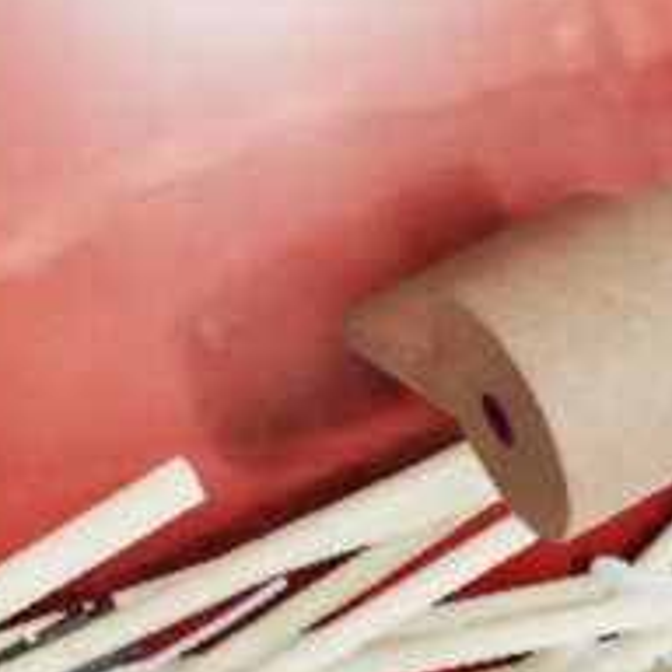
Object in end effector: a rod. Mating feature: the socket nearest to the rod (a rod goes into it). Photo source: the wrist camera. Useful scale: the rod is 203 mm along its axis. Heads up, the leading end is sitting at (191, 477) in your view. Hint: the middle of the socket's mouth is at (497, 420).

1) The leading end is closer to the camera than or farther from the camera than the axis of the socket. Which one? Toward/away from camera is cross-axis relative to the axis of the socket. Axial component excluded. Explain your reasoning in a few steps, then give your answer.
Leading end at (191, 477), socket at (497, 420)
Gap along the axis ≈ 35.1 mm
Pushed straight in, it lands at (465, 334)
Its miss has a component of 11.1 px closer to the camera
Scale that way ≈ 2.83 px/mm
Offset = 11.1 / 2.83 = 3.9 mm
Answer: closer

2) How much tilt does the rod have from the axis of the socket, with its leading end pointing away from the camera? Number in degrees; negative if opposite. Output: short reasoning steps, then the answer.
If it were straight, the rod would be seen about 86° from end-on
It's seen about 80° from end-on
Its rear end leans 86 - 80 = 6° closer to the camera, so its leading end points farther from the camera
Answer: 6

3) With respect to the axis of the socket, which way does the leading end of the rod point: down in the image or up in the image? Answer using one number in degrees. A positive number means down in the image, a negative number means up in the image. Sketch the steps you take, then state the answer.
Leading end at (191, 477)
10 mm back along its center line: (113, 525)
If it were straight, that would be at (109, 520)
The difference has a component of 6.0 px down in the image
At about 9.6 px/mm, that's 6.0 / 9.6 = 0.6 mm
Its rear end leans asin(0.6 / 10) = 3° that way, so its leading end points up in the image
Answer: -3
